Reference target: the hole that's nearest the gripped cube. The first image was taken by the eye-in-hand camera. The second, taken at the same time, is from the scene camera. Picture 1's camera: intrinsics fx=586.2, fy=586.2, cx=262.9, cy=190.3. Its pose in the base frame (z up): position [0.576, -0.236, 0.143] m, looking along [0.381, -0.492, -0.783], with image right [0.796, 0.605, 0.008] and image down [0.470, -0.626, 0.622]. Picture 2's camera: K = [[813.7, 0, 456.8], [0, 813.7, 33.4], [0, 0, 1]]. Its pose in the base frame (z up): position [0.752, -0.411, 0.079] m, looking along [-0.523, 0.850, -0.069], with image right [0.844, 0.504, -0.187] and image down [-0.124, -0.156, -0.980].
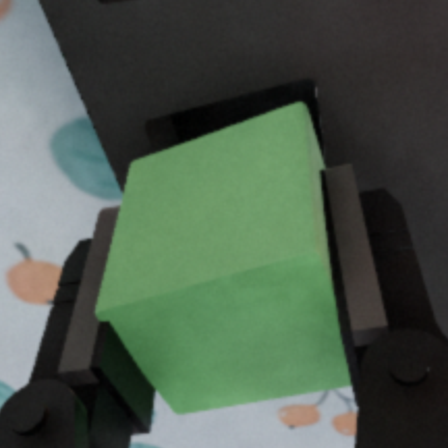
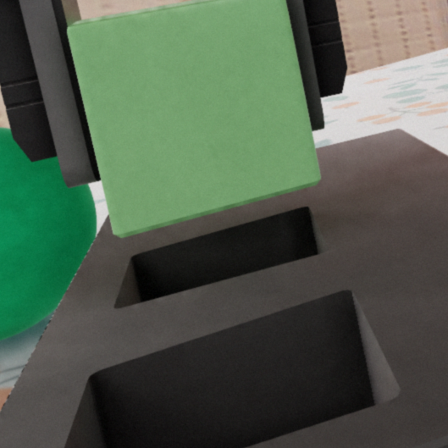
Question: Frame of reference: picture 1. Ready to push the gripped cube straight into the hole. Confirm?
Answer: No. Tilt the gripped cube's tail end 2° toward the camera, pivoting on its leading end. Turn it 6° clockwise, as seen from its tail end. Move the gripped cube 2 mm away from the camera. Then guide it straight in.
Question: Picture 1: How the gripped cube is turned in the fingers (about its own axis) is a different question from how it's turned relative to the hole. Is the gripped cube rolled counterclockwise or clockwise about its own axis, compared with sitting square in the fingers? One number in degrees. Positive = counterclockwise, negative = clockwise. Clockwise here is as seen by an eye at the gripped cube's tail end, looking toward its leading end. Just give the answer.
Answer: 5
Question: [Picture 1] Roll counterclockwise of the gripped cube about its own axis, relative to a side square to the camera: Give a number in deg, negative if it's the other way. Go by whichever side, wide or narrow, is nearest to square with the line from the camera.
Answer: 19
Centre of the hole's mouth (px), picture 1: [243, 165]
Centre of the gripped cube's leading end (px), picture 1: [241, 193]
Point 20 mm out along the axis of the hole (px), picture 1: [241, 222]
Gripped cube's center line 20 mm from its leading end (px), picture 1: [240, 263]
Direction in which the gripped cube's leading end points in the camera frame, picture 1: [-0.02, -0.66, 0.75]
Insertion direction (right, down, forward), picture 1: [-0.01, -0.62, 0.78]
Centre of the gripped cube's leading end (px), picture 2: [212, 189]
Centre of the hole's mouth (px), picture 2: [224, 250]
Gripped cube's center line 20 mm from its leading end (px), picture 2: [192, 93]
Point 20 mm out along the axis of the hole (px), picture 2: [203, 154]
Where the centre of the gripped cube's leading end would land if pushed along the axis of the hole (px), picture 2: [225, 248]
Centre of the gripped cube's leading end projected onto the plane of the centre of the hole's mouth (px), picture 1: [242, 159]
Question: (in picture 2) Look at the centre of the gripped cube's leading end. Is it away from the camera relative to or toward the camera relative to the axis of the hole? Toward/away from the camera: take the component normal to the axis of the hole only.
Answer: Away
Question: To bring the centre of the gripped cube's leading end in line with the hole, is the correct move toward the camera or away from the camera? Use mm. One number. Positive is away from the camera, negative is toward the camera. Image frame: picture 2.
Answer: -2
